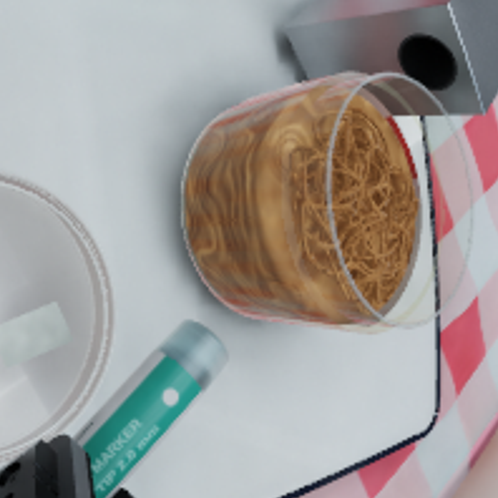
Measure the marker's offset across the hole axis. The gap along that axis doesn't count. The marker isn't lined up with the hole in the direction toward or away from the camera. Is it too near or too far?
Too far
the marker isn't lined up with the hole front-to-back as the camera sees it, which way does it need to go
forward, toward the camera
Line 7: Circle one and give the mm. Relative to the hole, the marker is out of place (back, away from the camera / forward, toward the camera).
Back, away from the camera, 7 mm
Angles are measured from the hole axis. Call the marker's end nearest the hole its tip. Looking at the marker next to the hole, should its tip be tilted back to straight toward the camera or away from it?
Its tip should be tilted back away from the camera.
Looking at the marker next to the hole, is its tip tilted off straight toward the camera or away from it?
Its tip is tilted off toward the camera.
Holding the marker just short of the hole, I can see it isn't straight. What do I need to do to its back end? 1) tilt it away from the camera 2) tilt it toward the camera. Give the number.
2
